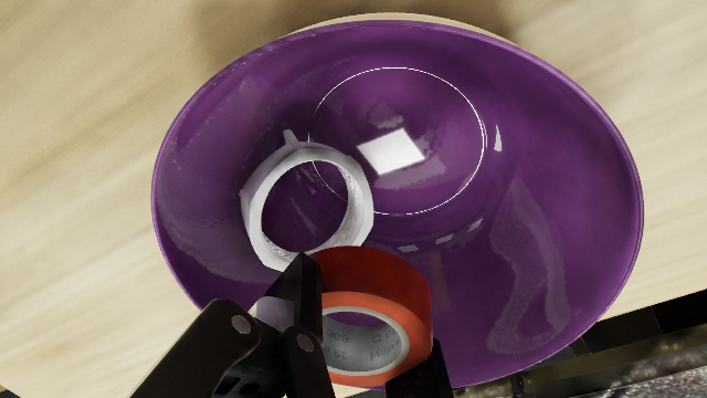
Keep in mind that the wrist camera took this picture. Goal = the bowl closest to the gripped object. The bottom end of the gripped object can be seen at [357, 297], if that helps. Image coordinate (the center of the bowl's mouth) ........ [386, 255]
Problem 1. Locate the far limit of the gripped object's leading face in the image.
[353, 341]
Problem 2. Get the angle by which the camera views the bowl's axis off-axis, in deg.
44 degrees
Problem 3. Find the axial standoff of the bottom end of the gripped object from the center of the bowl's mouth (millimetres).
2 mm
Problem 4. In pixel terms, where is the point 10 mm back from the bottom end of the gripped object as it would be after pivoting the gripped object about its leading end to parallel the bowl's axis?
[354, 319]
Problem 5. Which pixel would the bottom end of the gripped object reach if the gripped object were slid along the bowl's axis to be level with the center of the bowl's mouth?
[357, 293]
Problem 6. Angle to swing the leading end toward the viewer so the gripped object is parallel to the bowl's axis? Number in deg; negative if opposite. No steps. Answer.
-1
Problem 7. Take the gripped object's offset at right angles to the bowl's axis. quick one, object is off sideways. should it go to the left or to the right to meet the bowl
to the right
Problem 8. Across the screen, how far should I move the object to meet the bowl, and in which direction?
8 mm to the right
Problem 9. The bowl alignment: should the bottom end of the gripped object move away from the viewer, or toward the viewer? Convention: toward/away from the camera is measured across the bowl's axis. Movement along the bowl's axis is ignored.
toward
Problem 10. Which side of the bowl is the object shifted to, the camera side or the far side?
The far side, 20 mm.
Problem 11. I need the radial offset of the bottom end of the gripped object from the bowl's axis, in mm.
22 mm
